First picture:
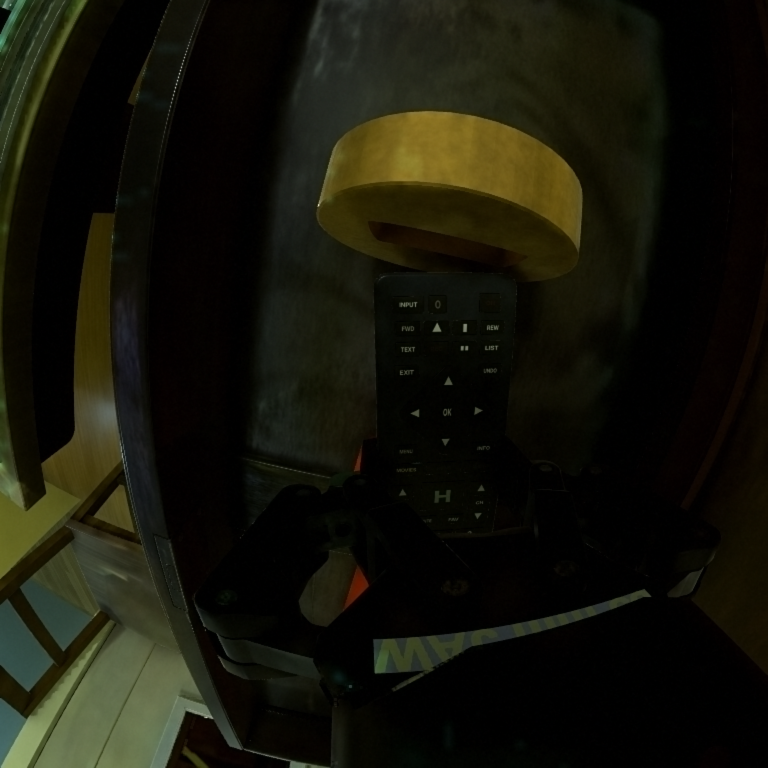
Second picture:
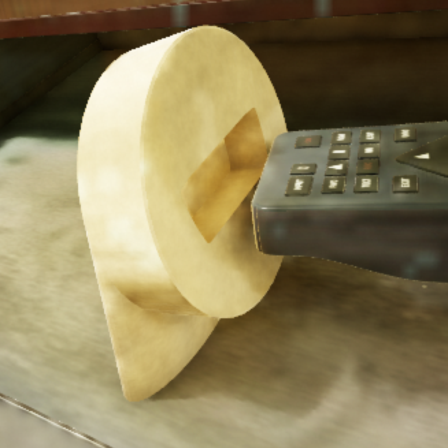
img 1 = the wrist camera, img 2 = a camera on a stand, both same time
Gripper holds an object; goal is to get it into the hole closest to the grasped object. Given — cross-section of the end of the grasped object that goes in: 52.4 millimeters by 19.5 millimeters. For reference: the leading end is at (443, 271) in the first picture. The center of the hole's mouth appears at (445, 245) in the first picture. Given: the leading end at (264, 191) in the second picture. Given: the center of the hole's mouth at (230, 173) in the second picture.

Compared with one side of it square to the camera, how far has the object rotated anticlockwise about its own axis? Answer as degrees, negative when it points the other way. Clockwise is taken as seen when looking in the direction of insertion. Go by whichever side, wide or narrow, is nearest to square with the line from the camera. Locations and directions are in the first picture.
-10
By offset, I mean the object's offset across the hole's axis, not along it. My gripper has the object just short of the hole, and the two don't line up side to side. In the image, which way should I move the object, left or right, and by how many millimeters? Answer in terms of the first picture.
Left, 0.9 mm
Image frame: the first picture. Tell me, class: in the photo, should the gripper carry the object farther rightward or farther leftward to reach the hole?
It should carry it farther leftward.
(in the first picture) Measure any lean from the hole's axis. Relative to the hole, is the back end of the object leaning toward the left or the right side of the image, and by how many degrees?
Toward the right side, 10 degrees
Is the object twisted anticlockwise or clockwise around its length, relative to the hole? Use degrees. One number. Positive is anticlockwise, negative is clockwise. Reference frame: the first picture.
-2
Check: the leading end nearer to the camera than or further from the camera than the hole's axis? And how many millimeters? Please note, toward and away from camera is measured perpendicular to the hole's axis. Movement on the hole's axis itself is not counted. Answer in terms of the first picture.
9.2 mm further
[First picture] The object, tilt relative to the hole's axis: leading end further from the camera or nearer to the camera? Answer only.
nearer
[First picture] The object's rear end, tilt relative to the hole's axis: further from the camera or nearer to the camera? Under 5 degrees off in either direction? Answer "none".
further
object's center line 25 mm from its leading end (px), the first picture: (443, 337)
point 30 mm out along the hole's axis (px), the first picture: (431, 326)
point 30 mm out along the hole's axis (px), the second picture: (331, 160)
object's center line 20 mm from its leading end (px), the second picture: (336, 189)
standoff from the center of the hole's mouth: 7.5 mm
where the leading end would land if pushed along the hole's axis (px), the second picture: (241, 194)
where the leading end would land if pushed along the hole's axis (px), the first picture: (446, 252)
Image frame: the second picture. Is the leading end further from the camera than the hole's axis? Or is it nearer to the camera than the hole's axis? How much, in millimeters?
6.0 mm further
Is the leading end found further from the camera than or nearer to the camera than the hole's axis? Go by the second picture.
further
